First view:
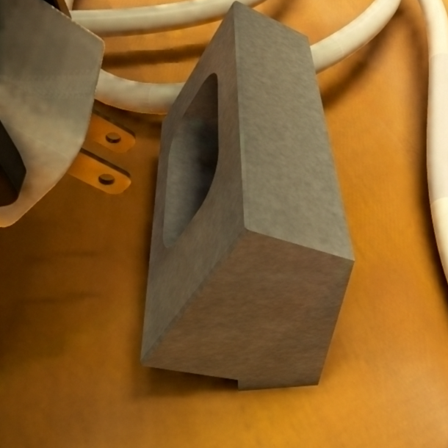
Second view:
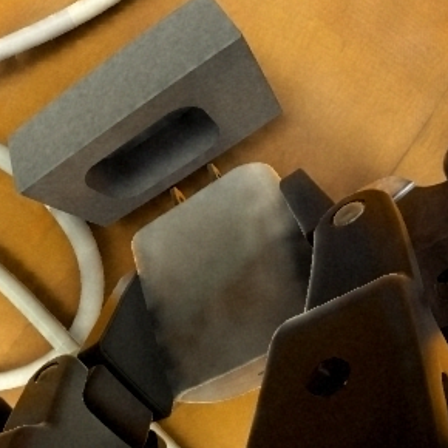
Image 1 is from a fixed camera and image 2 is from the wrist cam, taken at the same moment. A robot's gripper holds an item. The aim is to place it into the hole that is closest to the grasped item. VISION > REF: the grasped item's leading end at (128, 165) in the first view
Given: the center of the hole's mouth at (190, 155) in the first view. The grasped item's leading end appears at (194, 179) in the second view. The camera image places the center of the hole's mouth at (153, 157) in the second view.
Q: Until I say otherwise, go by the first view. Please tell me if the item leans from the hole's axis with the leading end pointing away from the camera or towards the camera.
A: away
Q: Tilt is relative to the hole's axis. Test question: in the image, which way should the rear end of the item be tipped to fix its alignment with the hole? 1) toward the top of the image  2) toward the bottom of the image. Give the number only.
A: 2
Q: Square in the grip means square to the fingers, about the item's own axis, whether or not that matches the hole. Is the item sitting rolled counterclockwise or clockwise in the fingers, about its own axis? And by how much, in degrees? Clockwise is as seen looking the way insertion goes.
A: 0.1 degrees clockwise
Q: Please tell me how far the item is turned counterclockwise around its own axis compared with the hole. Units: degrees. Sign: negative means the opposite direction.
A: 0.2
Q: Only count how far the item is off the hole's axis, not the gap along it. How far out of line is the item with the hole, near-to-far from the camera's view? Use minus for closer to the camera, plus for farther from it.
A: -4.8 mm
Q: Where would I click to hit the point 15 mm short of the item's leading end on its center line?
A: (62, 129)
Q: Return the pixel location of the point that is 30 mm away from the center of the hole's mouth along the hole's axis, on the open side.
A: (51, 107)
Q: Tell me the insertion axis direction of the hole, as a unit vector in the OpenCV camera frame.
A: [0.79, 0.32, 0.52]
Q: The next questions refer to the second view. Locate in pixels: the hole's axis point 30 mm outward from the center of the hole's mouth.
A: (193, 243)
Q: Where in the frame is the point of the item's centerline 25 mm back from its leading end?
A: (223, 248)
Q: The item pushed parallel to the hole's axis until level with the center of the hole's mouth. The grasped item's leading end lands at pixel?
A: (177, 145)
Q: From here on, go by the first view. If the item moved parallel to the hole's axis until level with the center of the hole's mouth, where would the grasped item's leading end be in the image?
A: (186, 183)
